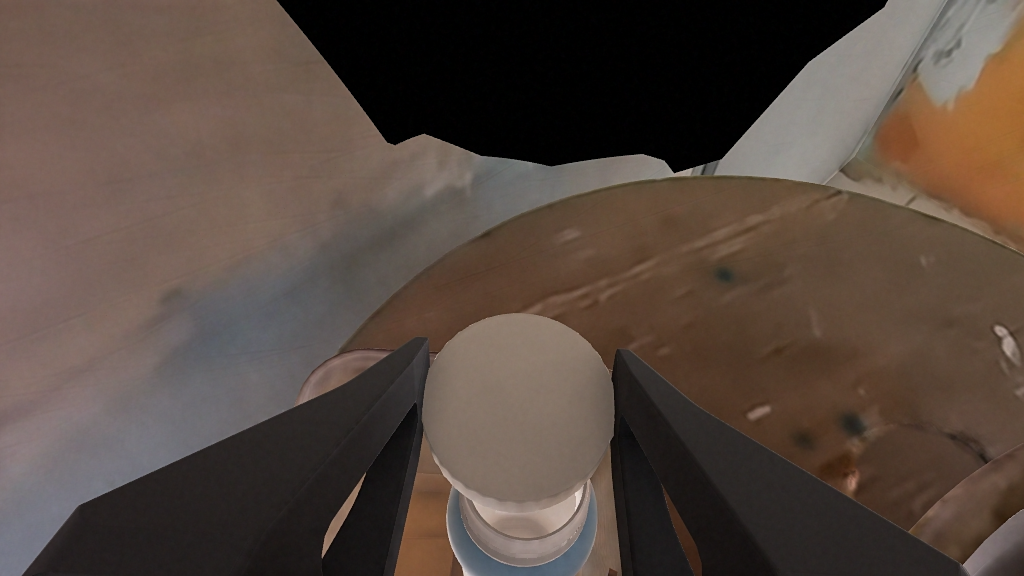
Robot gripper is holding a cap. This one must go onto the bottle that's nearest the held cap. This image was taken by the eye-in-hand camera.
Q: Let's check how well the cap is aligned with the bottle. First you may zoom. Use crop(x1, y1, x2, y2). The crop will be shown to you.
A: crop(380, 246, 710, 576)
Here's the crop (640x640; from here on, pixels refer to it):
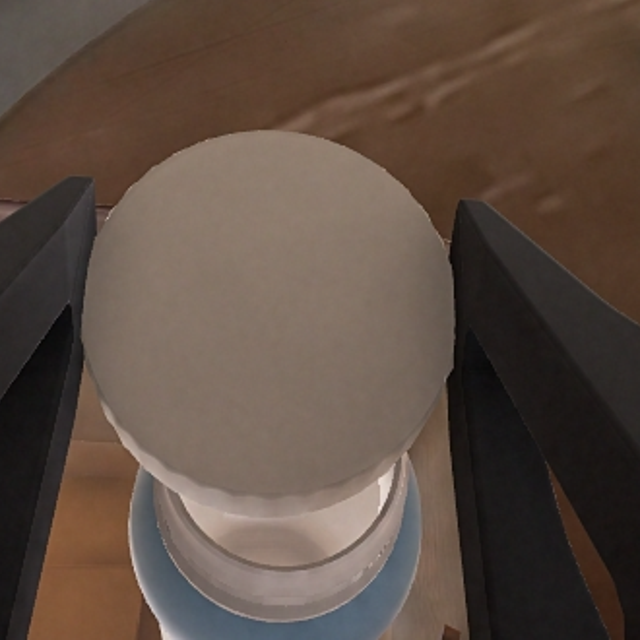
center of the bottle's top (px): (283, 446)
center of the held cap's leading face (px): (266, 334)
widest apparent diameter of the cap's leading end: 350 px
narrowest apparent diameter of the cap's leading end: 342 px
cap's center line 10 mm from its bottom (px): (268, 308)
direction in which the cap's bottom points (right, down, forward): [-0.01, 0.48, 0.88]
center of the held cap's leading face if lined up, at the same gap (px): (293, 354)
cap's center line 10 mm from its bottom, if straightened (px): (268, 299)
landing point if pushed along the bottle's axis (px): (260, 429)
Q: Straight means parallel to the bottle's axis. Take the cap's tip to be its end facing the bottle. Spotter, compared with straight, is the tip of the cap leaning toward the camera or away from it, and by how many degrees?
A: Away from the camera, 6°
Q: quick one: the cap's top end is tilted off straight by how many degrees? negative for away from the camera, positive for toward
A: +6°
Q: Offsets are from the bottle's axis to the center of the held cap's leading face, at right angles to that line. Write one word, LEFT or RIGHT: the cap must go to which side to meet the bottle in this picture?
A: RIGHT
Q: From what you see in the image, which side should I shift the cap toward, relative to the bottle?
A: The right
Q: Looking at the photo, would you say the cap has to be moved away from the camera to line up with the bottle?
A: No
